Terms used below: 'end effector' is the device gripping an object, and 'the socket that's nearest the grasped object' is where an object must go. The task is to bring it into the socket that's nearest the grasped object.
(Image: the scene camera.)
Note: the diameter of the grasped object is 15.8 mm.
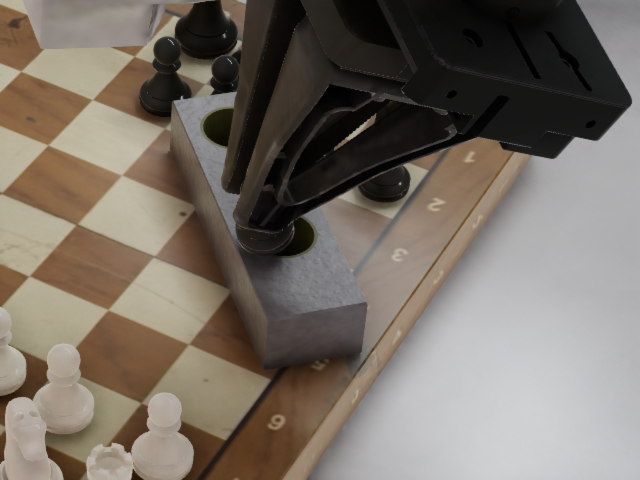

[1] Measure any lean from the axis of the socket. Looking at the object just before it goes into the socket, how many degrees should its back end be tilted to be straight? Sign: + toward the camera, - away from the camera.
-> -15°

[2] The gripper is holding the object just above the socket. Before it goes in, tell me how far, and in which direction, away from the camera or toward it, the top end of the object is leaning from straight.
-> 15 degrees, toward the camera

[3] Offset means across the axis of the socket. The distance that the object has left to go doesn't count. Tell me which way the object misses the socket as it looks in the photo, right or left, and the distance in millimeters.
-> Left, 4.5 millimeters

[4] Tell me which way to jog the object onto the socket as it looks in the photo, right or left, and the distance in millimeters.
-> Right, 4.5 millimeters

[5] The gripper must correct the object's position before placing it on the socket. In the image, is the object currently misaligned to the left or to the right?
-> To the left

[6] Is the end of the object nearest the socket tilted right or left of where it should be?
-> right

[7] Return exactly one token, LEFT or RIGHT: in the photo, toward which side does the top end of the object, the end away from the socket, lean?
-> LEFT

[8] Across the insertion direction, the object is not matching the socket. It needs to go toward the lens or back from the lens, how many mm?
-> Back from the lens, 5.2 mm.
